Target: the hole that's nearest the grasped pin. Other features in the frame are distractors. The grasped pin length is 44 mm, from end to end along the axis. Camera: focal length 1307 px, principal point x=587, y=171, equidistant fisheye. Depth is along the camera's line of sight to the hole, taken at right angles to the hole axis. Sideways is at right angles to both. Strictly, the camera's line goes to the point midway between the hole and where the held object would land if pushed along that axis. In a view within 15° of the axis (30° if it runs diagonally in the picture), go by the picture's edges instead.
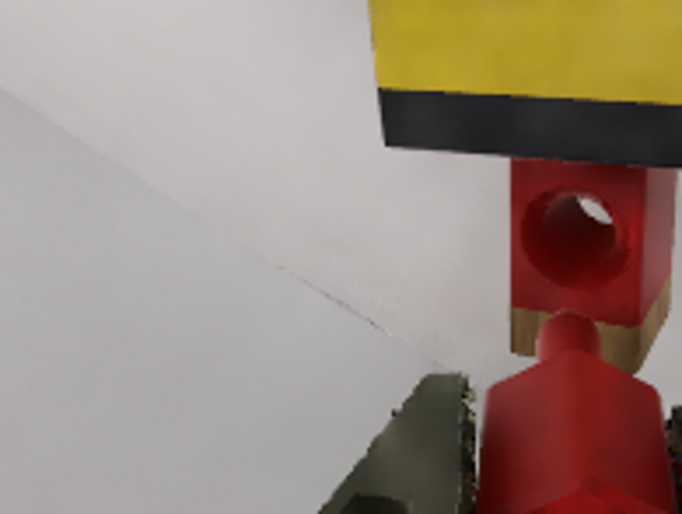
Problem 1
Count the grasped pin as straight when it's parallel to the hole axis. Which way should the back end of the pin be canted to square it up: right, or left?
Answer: It should be canted left.
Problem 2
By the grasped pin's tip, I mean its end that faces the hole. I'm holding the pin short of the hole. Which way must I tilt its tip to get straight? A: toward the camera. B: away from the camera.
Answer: A
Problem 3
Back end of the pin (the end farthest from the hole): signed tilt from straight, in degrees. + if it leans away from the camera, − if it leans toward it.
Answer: -11°
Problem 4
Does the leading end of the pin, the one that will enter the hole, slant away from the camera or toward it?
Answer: away
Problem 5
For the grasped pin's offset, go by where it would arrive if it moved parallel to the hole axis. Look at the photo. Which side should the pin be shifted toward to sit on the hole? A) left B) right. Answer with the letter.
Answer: A
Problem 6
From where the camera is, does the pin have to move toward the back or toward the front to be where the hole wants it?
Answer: front
